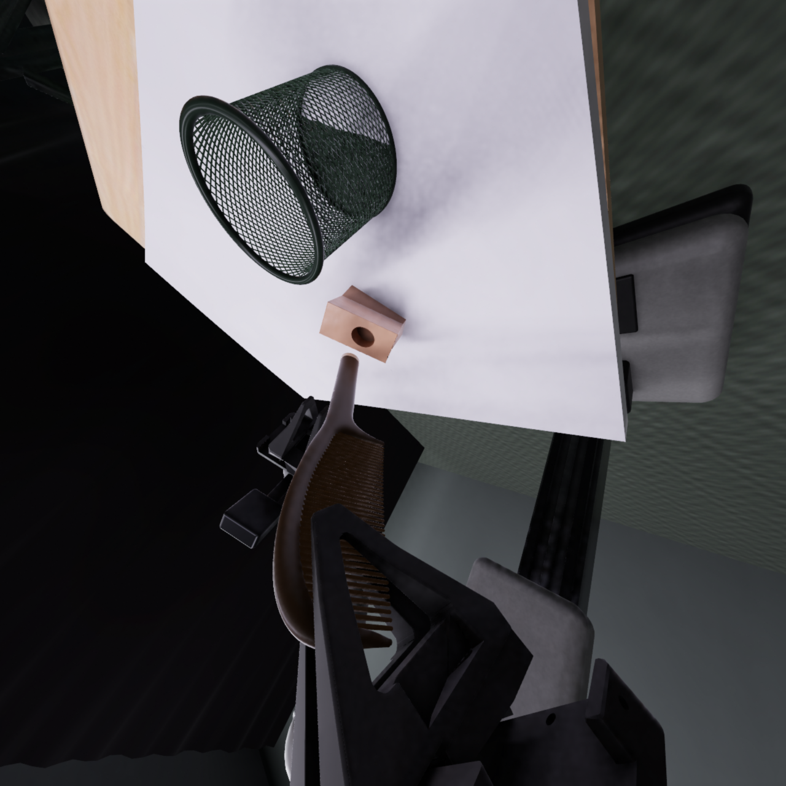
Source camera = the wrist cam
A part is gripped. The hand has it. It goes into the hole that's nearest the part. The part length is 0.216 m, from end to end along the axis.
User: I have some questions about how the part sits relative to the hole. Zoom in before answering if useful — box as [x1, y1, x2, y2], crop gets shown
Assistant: [310, 310, 410, 410]
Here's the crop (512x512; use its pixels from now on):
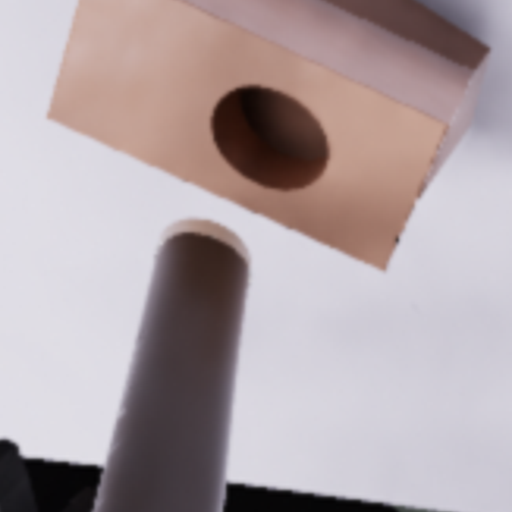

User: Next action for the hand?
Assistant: Tilt the part's back end 12° to the left and 5° toward the top of the picture, pivoting on its leading end. Move the part 1.08 cm to the right and 1.89 cm toward the top of the picture. Then guide it straight in.

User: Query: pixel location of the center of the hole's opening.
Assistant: (270, 139)

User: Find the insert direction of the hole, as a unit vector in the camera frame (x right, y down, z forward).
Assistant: [0.14, -0.47, 0.87]

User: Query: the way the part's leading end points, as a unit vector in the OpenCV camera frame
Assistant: [-0.06, -0.55, 0.84]

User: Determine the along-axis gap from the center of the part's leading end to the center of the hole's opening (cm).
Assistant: 1.34

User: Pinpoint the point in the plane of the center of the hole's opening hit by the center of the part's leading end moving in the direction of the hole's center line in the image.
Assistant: (225, 225)
